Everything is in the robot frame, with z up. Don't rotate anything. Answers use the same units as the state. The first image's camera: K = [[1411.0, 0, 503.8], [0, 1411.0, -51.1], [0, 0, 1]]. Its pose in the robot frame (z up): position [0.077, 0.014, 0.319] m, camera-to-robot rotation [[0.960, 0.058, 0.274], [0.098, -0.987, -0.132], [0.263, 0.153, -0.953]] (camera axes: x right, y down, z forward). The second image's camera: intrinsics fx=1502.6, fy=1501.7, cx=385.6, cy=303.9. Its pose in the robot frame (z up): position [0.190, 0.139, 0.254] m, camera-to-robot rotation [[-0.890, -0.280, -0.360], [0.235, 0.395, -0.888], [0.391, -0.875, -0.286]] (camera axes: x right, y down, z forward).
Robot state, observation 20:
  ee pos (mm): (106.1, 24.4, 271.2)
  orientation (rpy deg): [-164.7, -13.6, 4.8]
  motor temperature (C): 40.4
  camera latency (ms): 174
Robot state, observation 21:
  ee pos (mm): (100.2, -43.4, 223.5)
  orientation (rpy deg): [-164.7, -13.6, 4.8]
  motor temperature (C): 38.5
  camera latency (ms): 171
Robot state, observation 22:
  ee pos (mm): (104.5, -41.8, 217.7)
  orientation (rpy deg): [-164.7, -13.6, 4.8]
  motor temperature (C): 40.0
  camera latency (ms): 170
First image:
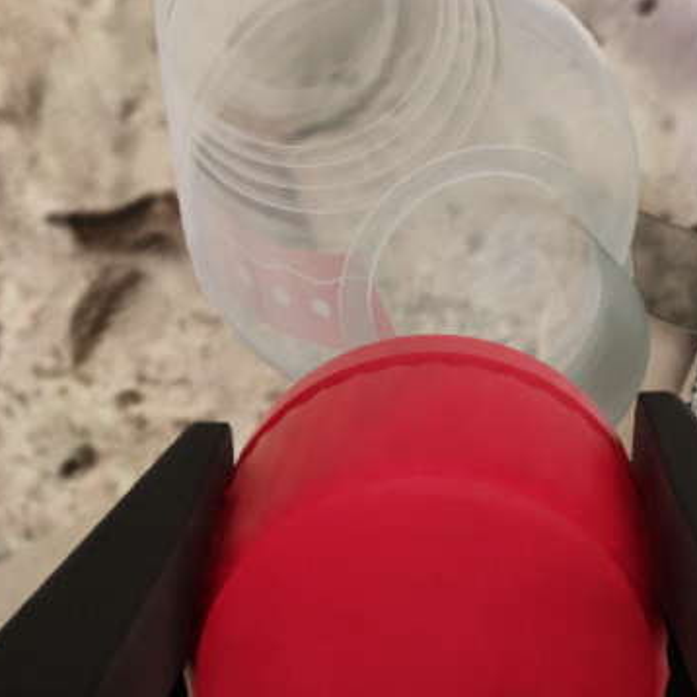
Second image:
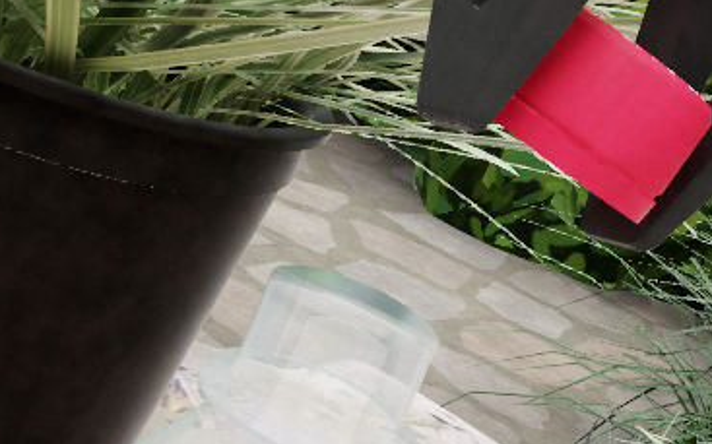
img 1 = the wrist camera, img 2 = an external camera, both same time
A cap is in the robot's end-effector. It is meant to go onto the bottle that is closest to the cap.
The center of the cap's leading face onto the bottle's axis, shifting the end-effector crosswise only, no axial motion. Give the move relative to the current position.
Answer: (16.2, 0.5, 0.0)

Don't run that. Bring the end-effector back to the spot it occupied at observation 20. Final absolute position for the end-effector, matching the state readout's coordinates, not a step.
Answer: (106.1, 24.4, 271.2)
